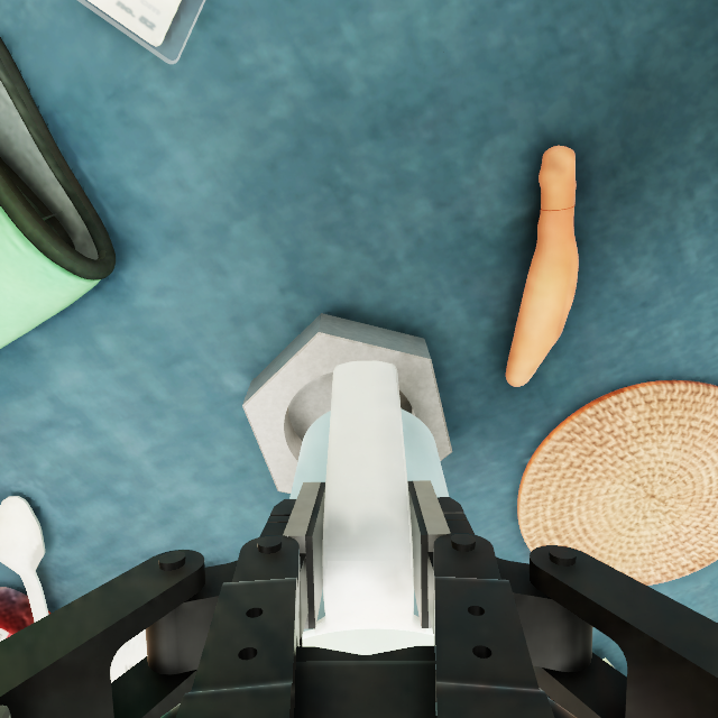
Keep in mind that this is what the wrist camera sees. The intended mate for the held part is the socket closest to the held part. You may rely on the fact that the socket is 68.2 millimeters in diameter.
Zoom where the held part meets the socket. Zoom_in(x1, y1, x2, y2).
zoom_in(140, 270, 570, 700)
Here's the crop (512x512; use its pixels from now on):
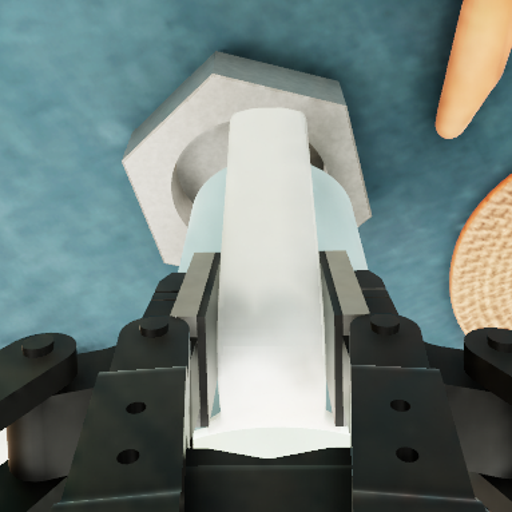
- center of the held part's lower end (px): x=271, y=213
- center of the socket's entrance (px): x=249, y=190
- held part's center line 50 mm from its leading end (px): x=273, y=321
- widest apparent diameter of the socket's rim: 158 px
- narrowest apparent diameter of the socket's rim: 134 px
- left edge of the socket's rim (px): x=170, y=192
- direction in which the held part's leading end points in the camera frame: [0.01, -0.60, 0.80]
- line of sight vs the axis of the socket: 33 deg
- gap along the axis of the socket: 18.1 mm
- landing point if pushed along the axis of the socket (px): x=270, y=189

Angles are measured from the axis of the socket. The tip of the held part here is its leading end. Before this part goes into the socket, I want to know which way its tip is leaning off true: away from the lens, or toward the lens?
Toward the lens

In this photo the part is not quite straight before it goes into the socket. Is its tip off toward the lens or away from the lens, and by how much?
Toward the lens, 12°
